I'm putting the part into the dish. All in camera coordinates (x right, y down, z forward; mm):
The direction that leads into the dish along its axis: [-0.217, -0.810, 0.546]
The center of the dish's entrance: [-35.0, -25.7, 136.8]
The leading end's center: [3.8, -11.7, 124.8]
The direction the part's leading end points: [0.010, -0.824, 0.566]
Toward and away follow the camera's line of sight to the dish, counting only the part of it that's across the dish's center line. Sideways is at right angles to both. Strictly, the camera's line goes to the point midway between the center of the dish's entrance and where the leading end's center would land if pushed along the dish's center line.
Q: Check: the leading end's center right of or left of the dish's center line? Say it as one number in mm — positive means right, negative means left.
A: 34.0

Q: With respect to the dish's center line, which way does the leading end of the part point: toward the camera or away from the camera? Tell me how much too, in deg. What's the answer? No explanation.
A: 1° away

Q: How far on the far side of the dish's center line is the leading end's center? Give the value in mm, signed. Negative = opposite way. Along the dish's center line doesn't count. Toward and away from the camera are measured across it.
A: -0.8

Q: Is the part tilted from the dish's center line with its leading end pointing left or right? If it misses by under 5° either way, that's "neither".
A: right
